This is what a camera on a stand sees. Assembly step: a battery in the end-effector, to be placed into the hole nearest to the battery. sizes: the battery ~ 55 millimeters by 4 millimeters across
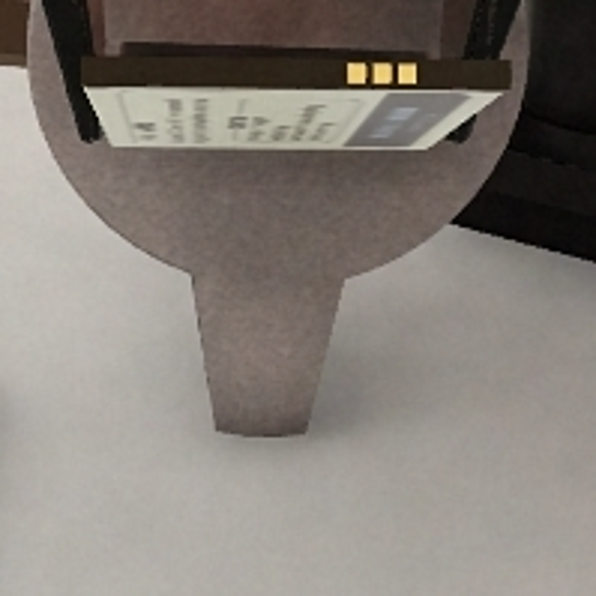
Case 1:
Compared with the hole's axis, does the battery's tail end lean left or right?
Right
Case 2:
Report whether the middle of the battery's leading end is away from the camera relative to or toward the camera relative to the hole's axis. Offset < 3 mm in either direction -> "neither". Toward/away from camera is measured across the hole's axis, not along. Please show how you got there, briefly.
Leading end at [269, 136], hole at [277, 59]
Gap along the axis ≈ 11.3 mm
Pushed straight in, it lands at [269, 116]
Its miss has a component of 56.6 px away from the camera
Scale that way ≈ 5.42 px/mm
Offset = 56.6 / 5.42 = 10.4 mm
So: Away
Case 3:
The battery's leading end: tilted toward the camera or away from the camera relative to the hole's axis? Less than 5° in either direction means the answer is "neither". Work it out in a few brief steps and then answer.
Leading end at [269, 136]
50 mm back along its center line: [282, 105]
If it were straight, that would be at [272, 246]
The difference has a component of 130.7 px toward the camera
At about 6.37 px/mm, that's 130.7 / 6.37 = 20.5 mm
Its tail end leans asin(20.5 / 50) = 24° that way, so its leading end points away from the camera
So: Away
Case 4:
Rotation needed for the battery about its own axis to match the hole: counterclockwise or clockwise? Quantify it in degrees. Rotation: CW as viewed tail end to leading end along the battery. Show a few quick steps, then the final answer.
Across its leading end, its midline runs from [114, 135] to [425, 138]
Matched to the hole, that would run from [114, 131] to [425, 141]
So it's rolled about 1° counterclockwise
So: 1° clockwise
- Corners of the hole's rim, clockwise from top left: [118, 41], [436, 51], [434, 77], [118, 66]
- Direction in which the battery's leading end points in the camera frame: [-0.01, 0.04, 1.00]
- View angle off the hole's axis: 17°
